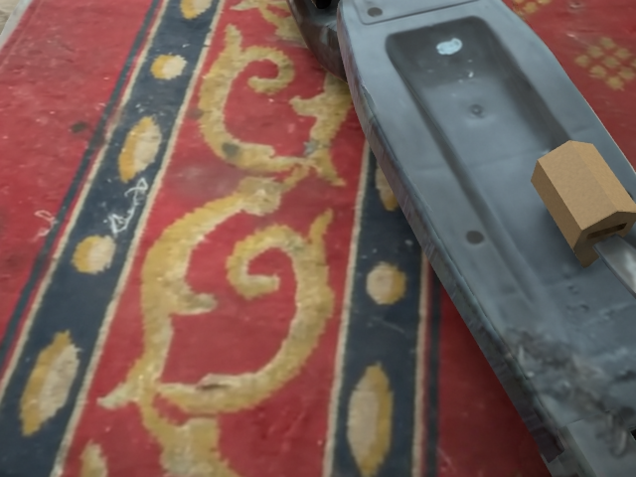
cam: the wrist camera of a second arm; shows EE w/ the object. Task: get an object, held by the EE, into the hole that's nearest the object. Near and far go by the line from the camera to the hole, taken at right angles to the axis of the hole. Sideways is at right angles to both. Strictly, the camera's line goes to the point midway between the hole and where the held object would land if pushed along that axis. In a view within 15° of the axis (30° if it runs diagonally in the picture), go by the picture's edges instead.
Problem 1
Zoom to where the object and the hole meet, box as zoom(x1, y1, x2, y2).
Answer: zoom(536, 200, 636, 300)
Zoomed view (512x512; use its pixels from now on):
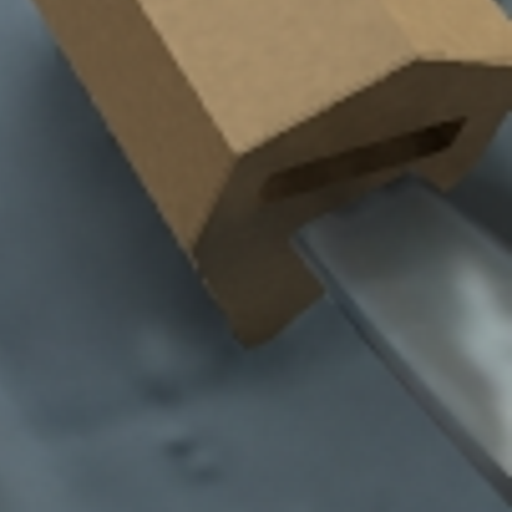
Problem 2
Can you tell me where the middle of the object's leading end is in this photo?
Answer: [351, 203]
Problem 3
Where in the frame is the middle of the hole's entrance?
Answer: [359, 161]
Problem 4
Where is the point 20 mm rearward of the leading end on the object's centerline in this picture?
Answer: [497, 353]
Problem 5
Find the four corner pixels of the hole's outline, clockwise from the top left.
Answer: [268, 174], [471, 113], [449, 149], [250, 209]
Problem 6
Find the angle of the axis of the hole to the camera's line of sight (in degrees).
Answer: 68 degrees
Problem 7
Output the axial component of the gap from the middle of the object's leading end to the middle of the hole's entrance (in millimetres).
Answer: 3.8 mm
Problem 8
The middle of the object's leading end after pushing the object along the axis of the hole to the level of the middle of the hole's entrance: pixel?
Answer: [331, 173]
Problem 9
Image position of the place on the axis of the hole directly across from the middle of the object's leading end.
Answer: [379, 192]
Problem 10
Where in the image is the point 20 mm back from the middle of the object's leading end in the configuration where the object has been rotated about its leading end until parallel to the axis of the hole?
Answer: [460, 371]
